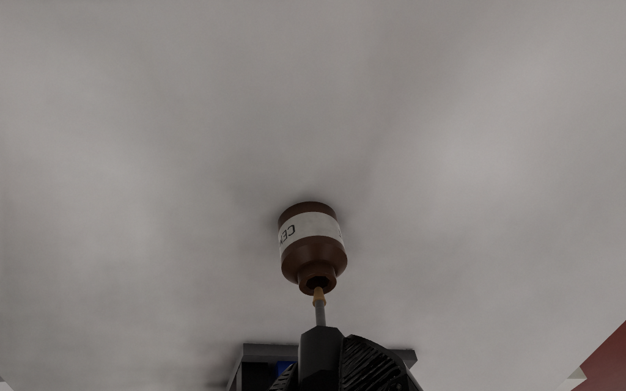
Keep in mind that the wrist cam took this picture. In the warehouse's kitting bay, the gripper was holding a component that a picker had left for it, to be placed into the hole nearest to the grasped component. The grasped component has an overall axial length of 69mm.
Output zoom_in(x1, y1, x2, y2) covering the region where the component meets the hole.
zoom_in(270, 240, 370, 340)
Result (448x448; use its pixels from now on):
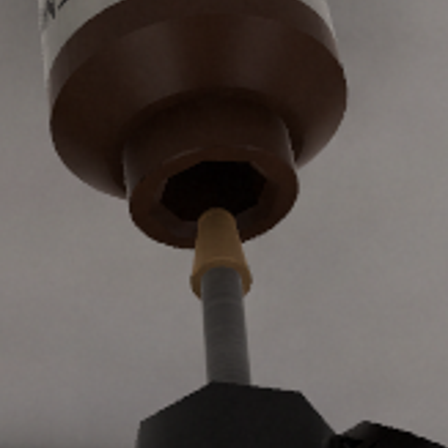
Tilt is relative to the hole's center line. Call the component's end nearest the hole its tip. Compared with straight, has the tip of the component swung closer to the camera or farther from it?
farther
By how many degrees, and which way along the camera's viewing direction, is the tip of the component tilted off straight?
18.2° away from the camera
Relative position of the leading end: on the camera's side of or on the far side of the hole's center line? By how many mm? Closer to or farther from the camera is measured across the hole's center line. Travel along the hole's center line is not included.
Camera's side, 0.4 mm
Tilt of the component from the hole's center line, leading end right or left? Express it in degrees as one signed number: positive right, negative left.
3.1
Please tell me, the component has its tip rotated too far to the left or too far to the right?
Too far to the right.
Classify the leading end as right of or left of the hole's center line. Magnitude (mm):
Left, 0.2 mm
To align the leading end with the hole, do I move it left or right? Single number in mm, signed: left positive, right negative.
-0.2
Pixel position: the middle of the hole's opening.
(214, 200)
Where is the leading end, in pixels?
(215, 215)
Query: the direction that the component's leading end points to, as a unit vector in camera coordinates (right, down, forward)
[-0.04, -0.40, 0.91]
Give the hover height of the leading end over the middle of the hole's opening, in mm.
2.6 mm
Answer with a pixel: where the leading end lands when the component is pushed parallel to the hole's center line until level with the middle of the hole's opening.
(213, 198)
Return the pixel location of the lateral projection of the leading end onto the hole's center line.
(217, 216)
